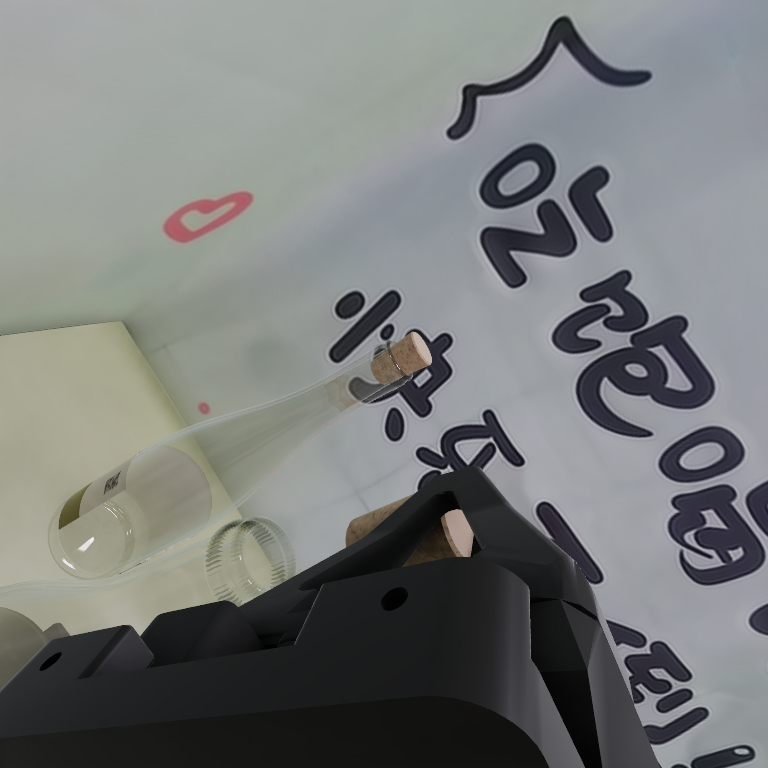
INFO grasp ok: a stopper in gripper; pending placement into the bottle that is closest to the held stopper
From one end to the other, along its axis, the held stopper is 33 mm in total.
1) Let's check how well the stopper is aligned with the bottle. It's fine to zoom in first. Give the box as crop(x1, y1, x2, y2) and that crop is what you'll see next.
crop(210, 388, 590, 768)
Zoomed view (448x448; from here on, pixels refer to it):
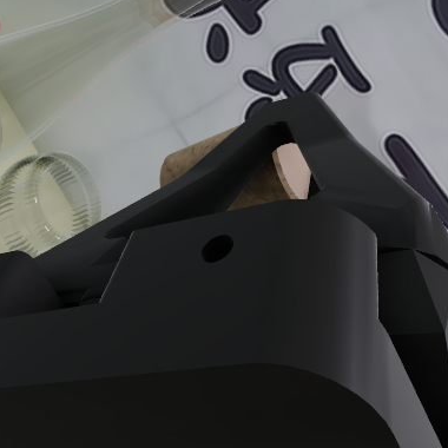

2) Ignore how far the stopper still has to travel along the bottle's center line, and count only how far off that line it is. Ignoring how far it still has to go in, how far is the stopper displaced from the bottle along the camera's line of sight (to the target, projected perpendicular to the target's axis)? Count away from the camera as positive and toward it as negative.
-1 mm

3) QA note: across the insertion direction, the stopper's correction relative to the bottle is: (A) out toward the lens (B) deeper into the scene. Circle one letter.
B

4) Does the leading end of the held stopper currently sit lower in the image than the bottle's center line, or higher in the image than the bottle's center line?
Lower

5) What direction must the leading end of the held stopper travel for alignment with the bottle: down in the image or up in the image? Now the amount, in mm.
9 mm up

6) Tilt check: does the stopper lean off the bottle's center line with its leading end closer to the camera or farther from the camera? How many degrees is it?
1.2° farther

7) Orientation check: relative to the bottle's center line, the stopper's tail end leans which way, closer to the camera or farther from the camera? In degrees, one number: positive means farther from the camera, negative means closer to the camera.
-1.2

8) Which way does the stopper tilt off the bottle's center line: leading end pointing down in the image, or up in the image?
Up

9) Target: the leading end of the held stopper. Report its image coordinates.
(176, 187)

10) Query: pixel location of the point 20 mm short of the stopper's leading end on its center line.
(245, 169)

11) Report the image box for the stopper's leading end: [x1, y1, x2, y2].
[157, 153, 194, 221]

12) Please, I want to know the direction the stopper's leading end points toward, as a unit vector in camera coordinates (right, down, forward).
[-0.85, 0.35, 0.40]

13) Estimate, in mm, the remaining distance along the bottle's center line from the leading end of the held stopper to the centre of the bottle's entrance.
34 mm

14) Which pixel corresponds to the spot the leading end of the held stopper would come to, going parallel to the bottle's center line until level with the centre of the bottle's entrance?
(79, 229)
